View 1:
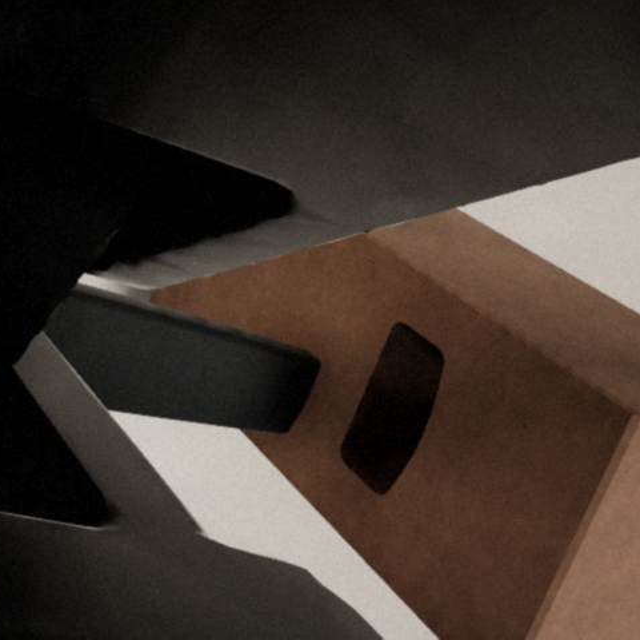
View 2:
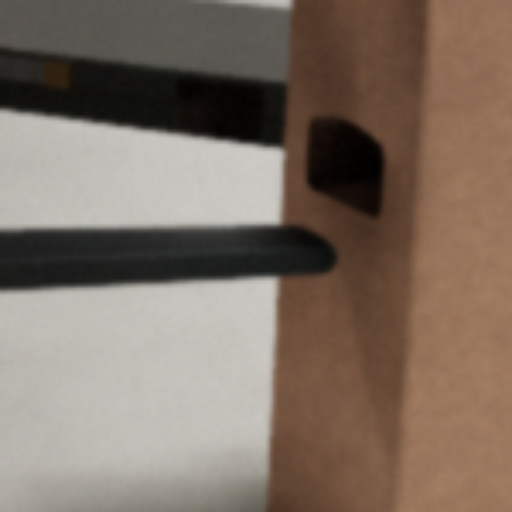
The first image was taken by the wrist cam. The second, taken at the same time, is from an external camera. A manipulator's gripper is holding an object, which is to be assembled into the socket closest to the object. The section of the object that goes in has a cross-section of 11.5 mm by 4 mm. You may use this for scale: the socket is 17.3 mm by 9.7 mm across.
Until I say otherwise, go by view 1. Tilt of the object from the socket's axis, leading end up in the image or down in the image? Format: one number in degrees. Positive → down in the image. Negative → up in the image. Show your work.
Leading end at (303,394)
20 mm back along its center line: (164,364)
If it were straight, that would be at (154,372)
The difference has a component of 9.0 px up in the image
At about 9.85 px/mm, that's 9.0 / 9.85 = 0.9 mm
Its rear end leans asin(0.9 / 20) = 3° that way, so its leading end points down in the image
Answer: +3
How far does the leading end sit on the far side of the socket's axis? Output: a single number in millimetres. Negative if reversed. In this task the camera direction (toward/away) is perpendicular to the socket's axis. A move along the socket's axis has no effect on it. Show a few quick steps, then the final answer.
View 1: leading end at (303,394), socket at (393,410)
View 2: leading end at (323,247), socket at (344,162)
Let g be the gap along the axis, d the offset away from view 1's camera, and s the offset downward in view 1
s ≈ -0.3 mm
In view 1 it looks 9.8 mm out along the axis: 0.72 g + 0.7 d = 9.8
In view 2 it looks 9.5 mm across the axis (down is positive): 0.98 d - 0.17 s = 9.5
Solving: g = 4.2 mm, d = 9.6 mm
Answer: +9.6
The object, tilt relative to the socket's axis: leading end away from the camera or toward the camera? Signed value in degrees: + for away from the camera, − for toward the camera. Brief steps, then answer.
If it were straight, the object would be seen about 50° from end-on
It's seen about 46° from end-on
Its rear end leans 50 - 46 = 4° toward the camera, so its leading end points away from the camera
Answer: +4
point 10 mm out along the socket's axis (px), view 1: (321,399)
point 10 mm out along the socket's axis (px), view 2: (267,167)
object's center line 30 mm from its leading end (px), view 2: (66,254)
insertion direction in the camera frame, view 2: [0.84, -0.07, 0.53]
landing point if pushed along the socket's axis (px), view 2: (356,244)
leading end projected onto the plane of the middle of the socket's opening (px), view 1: (333,398)
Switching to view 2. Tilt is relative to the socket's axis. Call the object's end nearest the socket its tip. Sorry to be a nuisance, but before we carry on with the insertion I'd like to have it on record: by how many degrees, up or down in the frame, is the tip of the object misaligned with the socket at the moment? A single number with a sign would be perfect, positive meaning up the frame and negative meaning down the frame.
-4°
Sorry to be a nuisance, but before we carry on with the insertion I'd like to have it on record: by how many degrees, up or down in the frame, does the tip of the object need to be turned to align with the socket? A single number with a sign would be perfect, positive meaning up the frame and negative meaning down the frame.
+4°
